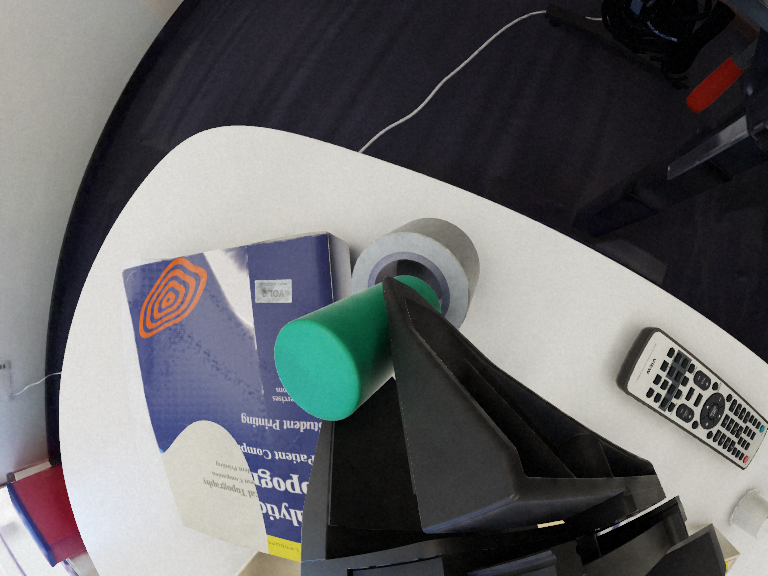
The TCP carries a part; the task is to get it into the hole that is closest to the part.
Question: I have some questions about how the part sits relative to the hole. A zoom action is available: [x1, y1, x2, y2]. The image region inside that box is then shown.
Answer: [270, 230, 580, 540]
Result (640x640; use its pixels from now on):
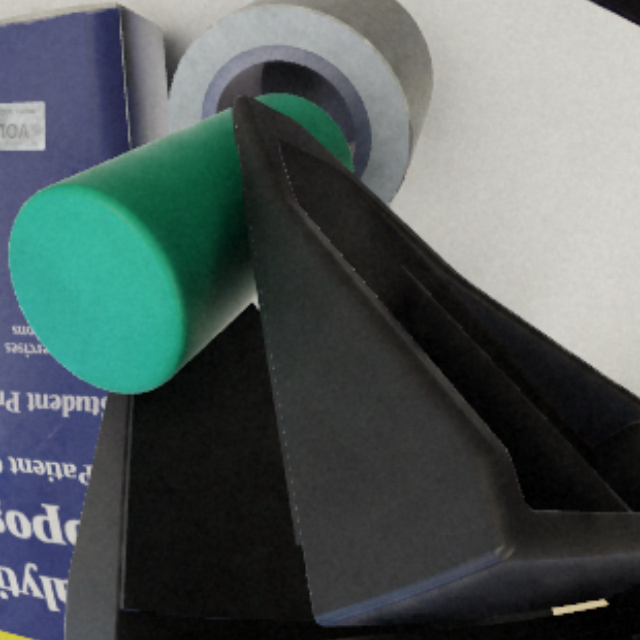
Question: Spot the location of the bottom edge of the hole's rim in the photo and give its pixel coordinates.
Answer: [281, 198]
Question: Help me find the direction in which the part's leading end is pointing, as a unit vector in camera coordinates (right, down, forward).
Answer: [0.47, -0.21, 0.86]
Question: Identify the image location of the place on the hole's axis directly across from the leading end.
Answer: [268, 149]
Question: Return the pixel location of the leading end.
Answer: [285, 165]
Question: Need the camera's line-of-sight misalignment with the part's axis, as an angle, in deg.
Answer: 29°
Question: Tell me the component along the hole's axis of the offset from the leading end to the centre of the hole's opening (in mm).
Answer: 9.6 mm
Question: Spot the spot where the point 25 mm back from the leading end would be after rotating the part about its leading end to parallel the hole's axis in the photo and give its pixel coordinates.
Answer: [240, 224]
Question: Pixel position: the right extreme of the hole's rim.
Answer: [356, 142]
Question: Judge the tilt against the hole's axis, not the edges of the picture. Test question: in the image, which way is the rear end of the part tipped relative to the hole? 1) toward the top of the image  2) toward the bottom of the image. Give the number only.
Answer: 1
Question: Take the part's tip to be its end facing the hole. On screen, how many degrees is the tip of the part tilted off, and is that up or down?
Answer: 6°, down
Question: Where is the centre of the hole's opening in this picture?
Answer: [283, 132]
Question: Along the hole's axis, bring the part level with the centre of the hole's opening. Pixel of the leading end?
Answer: [299, 147]
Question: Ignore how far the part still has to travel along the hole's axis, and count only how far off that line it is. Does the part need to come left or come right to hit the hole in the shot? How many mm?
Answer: Left, 3.6 mm
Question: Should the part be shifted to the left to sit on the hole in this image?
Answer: Yes
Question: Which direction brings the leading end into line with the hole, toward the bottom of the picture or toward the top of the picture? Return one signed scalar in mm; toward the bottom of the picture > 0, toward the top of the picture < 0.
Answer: -2.8
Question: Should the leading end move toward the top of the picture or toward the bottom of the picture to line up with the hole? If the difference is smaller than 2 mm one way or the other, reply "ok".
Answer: Up
